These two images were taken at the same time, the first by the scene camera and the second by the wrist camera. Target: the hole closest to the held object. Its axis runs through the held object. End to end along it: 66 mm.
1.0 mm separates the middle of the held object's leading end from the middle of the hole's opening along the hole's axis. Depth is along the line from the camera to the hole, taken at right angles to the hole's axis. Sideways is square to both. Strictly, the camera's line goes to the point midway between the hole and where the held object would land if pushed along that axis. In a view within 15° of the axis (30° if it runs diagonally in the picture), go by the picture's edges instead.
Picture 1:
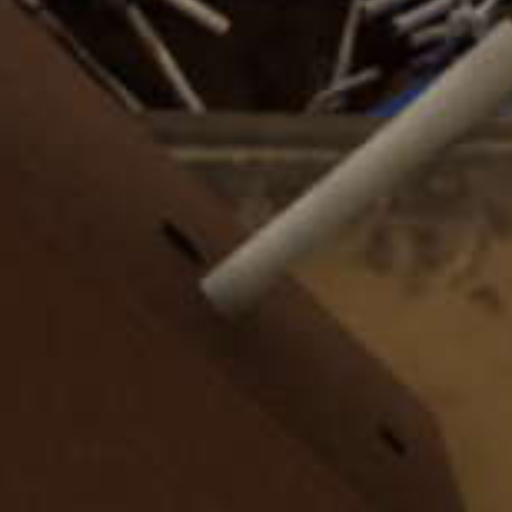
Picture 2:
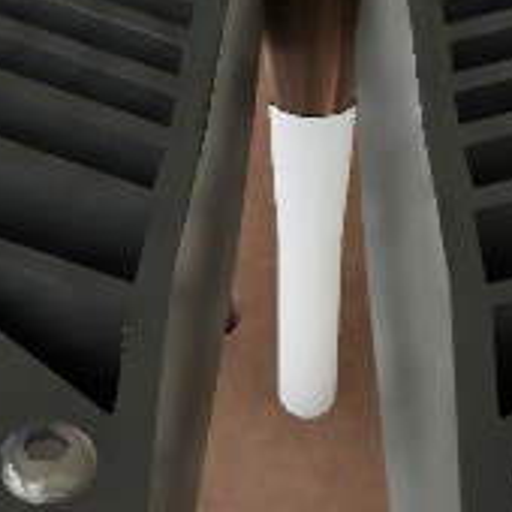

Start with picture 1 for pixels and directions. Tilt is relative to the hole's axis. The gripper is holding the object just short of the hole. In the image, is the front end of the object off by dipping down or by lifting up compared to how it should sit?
up
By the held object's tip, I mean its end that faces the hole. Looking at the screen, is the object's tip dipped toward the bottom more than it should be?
No
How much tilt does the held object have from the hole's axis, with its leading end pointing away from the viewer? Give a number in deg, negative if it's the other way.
-7
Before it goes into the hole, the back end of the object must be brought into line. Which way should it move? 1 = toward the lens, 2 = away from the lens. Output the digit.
1
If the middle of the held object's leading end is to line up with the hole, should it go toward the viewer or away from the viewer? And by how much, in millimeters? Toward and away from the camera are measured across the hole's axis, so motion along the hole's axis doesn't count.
9.7 mm away
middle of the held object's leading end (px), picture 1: (214, 300)
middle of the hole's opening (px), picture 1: (182, 243)
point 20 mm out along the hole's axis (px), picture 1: (318, 114)
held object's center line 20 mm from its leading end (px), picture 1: (367, 173)
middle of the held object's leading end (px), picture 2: (307, 393)
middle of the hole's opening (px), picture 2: (205, 309)
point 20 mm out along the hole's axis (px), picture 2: (192, 203)
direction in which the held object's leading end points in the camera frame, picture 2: [0.02, 0.64, 0.77]
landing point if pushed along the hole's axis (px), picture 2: (307, 398)
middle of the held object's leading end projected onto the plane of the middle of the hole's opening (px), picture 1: (207, 307)
